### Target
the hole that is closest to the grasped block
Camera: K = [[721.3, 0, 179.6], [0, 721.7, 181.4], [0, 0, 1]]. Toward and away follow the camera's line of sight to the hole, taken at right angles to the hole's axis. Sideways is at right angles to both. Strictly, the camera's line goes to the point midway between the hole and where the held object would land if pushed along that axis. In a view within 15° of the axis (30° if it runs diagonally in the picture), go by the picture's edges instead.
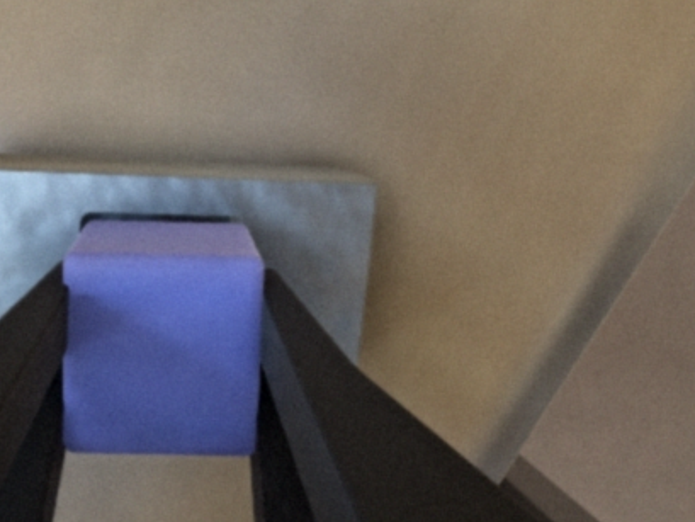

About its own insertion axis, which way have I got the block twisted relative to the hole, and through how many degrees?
Counterclockwise, through 2 degrees.

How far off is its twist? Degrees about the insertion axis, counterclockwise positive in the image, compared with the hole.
+2

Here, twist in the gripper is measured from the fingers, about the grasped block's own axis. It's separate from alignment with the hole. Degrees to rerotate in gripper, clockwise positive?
+2°

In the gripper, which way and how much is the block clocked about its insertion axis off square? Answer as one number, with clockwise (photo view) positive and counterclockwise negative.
-2°

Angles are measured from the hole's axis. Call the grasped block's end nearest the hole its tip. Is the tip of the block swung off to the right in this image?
Yes.

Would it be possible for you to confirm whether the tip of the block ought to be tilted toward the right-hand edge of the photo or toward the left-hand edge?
It ought to be tilted toward the left-hand edge.

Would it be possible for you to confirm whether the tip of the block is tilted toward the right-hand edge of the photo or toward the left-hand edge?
It is tilted toward the right-hand edge.

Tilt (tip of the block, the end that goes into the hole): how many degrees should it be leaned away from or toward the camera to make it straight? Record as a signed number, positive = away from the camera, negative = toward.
-5°

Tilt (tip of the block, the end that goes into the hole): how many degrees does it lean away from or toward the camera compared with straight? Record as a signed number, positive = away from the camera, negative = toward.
5°
